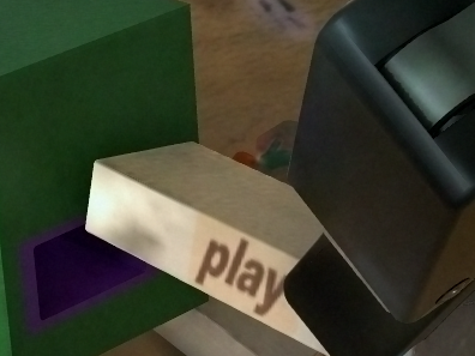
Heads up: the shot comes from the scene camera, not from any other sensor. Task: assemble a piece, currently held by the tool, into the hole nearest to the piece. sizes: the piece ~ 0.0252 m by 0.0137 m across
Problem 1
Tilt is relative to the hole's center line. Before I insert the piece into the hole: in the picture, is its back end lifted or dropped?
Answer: Dropped
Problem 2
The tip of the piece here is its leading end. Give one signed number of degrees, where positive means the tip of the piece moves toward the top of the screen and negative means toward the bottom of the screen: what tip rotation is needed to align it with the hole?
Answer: -4.0
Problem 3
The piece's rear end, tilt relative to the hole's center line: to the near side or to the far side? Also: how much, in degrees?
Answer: 3.6 degrees to the far side
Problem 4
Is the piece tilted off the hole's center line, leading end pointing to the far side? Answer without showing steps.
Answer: No
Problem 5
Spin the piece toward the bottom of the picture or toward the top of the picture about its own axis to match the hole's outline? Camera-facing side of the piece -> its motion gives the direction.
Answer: Down
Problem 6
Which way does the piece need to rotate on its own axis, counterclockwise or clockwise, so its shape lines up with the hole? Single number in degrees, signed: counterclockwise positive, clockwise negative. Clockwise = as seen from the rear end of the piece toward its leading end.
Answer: +11.1
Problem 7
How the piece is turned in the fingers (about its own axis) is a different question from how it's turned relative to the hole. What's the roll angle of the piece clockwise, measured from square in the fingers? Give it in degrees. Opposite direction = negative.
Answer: +11.5
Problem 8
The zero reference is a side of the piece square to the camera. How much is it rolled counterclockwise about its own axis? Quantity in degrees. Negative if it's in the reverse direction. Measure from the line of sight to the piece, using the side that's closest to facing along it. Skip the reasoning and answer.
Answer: +26.5
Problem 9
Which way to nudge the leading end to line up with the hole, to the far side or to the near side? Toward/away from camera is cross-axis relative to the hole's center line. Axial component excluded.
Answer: Far side
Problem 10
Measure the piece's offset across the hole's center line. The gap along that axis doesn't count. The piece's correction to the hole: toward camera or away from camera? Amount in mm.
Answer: Away from camera, 5 mm.
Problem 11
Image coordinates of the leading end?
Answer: (138, 184)
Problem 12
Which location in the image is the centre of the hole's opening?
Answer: (91, 259)
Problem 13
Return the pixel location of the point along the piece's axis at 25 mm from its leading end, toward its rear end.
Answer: (237, 233)
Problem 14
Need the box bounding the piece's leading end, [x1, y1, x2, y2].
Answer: [83, 139, 192, 231]
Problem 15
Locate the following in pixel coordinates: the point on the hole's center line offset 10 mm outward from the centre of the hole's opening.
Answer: (127, 274)
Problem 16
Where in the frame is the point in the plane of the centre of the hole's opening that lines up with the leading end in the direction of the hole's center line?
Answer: (106, 172)
